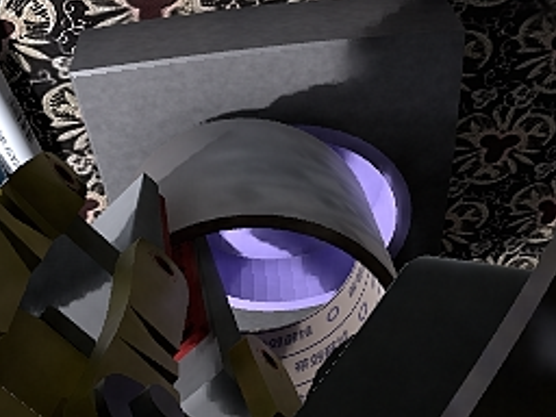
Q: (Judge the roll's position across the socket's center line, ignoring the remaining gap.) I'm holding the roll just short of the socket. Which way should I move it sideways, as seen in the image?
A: Right.

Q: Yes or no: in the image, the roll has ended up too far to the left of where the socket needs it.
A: Yes

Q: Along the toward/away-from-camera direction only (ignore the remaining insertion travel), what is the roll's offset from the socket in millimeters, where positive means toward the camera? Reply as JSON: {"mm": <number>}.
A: {"mm": 17.3}

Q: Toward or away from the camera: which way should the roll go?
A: Away from the camera

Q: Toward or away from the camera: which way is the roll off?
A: Toward the camera

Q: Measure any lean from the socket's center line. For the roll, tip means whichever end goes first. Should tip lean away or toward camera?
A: toward

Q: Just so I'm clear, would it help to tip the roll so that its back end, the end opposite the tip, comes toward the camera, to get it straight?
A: No

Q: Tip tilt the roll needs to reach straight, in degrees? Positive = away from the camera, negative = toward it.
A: -16.8°
